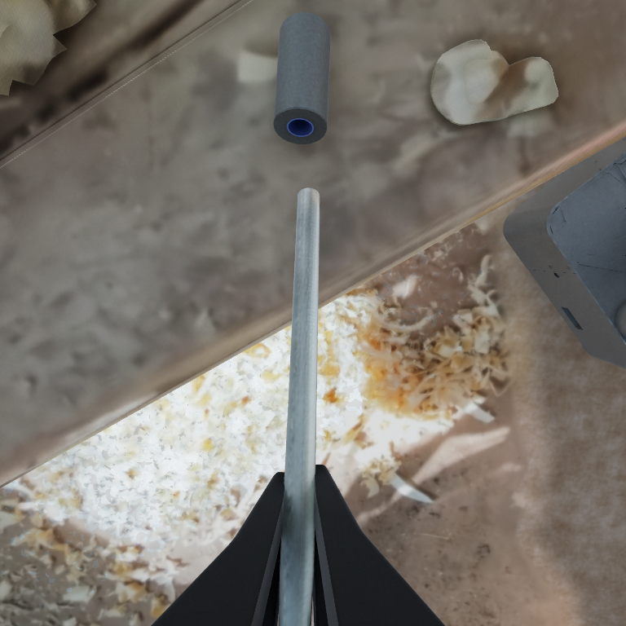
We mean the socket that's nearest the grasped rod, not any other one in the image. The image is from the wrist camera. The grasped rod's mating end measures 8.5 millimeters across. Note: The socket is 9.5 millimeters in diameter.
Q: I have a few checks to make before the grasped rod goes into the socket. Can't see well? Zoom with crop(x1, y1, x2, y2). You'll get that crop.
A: crop(240, 80, 450, 290)
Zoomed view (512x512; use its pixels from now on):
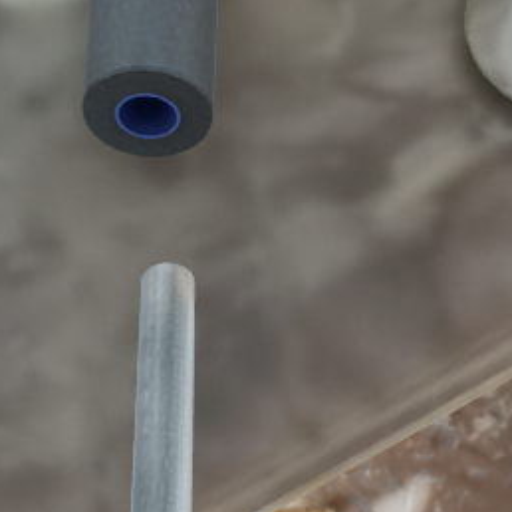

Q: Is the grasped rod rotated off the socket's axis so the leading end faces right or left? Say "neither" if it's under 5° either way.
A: neither

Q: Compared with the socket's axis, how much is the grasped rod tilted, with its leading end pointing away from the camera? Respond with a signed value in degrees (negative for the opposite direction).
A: 17

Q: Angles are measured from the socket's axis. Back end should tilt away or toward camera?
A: away
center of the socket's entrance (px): [147, 116]
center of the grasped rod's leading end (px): [168, 278]
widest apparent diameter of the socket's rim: 58 px
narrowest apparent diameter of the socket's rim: 39 px
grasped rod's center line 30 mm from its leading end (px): [162, 439]
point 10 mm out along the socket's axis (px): [144, 173]
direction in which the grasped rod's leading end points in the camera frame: [0.02, -0.90, 0.44]
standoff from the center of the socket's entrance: 27.9 mm
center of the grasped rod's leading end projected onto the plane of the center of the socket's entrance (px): [176, 118]
